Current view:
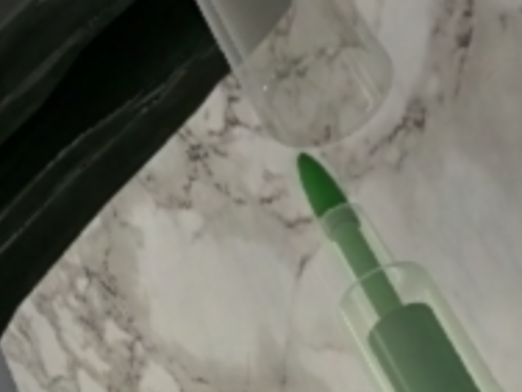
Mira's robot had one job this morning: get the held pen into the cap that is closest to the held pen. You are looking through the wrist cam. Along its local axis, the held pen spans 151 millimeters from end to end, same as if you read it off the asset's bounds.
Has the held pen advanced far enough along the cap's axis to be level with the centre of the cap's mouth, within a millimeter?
Yes
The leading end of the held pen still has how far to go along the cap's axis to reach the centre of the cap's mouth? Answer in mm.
0.6 mm
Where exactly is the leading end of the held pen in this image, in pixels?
(300, 153)
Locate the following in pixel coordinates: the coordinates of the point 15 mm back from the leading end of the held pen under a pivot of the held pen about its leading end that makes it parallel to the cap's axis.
(387, 304)
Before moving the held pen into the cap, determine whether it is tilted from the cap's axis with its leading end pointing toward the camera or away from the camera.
Toward
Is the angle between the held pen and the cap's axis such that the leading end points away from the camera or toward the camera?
Toward
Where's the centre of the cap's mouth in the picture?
(328, 94)
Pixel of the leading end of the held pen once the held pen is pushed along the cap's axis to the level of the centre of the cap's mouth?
(296, 147)
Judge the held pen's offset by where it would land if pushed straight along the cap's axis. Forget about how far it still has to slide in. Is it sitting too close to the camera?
No
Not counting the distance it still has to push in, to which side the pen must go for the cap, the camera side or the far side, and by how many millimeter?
To the camera side, 3.2 mm.
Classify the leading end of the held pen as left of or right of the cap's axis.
Left
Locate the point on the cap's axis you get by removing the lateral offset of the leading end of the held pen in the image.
(331, 100)
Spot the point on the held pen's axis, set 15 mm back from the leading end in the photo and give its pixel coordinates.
(393, 313)
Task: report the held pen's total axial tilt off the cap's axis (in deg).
6°
